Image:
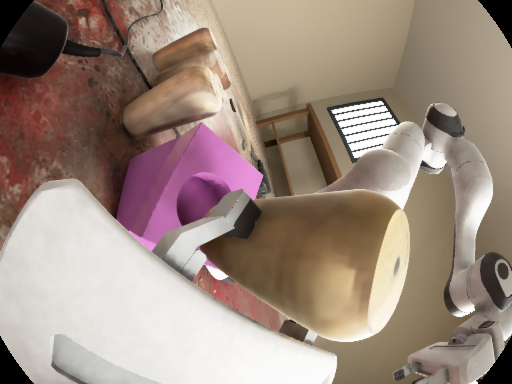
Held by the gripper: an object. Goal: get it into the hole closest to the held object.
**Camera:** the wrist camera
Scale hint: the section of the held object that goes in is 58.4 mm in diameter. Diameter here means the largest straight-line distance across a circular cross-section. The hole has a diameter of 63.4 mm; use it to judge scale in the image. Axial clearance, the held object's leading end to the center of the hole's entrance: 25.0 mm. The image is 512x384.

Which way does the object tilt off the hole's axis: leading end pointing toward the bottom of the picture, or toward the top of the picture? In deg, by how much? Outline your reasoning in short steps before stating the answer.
Leading end at [229, 235]
50 mm back along its center line: [264, 245]
If it were straight, that would be at [275, 241]
The difference has a component of 3.2 px toward the bottom of the picture
At about 1.51 px/mm, that's 3.2 / 1.51 = 2.1 mm
Its tail end leans asin(2.1 / 50) = 2° that way, so its leading end points toward the top of the picture
=> up, 2°
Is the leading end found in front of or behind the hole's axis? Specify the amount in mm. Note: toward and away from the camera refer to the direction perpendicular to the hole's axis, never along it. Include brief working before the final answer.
Leading end at [229, 235], hole at [207, 206]
Gap along the axis ≈ 25.0 mm
Pushed straight in, it lands at [212, 232]
Its miss has a component of 7.1 px away from the viewer
Scale that way ≈ 0.9 px/mm
Offset = 7.1 / 0.9 = 7.9 mm
=> behind, 7.9 mm
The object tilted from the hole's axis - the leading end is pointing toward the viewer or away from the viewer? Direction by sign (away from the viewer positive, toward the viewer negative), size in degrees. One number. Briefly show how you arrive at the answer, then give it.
If it were straight, the object would be seen about 38° from end-on
It's seen about 28° from end-on
Its tail end leans 38 - 28 = 10° toward the viewer, so its leading end points away from the viewer
=> 10
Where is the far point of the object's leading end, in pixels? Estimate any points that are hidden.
[256, 236]
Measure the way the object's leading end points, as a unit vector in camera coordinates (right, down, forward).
[-0.57, 0.05, 0.82]
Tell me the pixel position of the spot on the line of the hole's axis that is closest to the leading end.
[223, 206]
